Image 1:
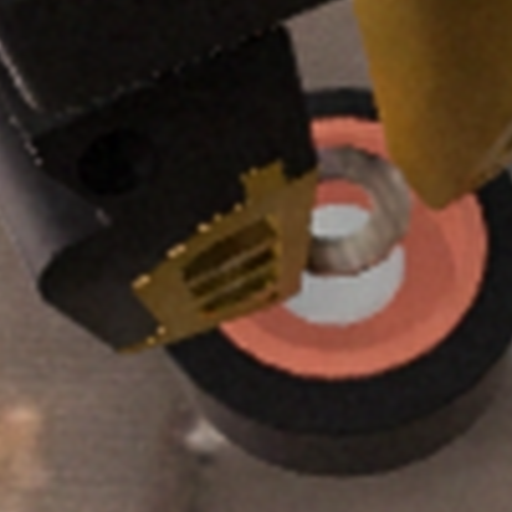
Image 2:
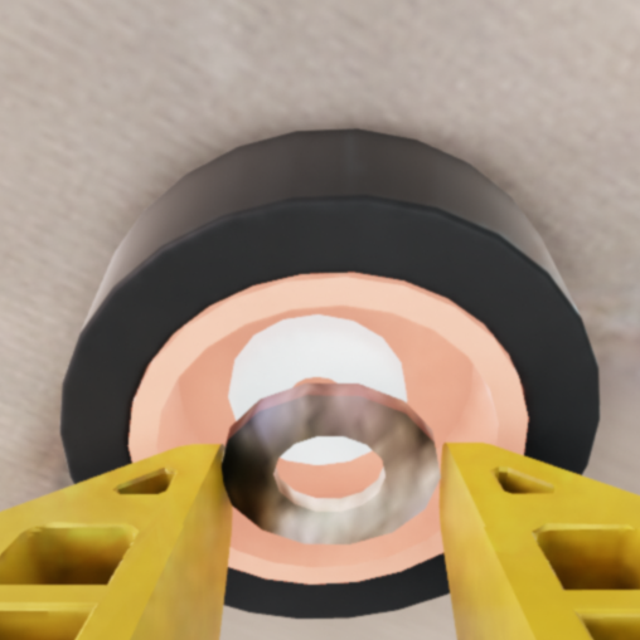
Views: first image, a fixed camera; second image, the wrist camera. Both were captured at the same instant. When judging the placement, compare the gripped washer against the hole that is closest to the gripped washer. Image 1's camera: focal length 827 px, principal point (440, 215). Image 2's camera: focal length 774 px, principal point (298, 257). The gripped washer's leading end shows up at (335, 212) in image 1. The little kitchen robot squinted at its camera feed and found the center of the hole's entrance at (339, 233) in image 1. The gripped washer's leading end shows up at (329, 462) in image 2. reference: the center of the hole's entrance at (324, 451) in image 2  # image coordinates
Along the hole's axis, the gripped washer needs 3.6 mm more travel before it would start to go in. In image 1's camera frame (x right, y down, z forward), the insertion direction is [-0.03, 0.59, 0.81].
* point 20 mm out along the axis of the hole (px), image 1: (330, 158)
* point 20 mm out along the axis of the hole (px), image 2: (326, 591)
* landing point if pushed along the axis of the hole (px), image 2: (328, 441)
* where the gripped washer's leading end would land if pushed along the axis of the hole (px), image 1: (336, 224)
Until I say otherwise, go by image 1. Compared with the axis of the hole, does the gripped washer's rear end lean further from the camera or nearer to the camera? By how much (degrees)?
nearer, 1°
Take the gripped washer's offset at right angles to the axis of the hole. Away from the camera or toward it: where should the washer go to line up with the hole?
Toward it
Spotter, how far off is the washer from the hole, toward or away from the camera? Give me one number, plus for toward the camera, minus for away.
-1.9 mm
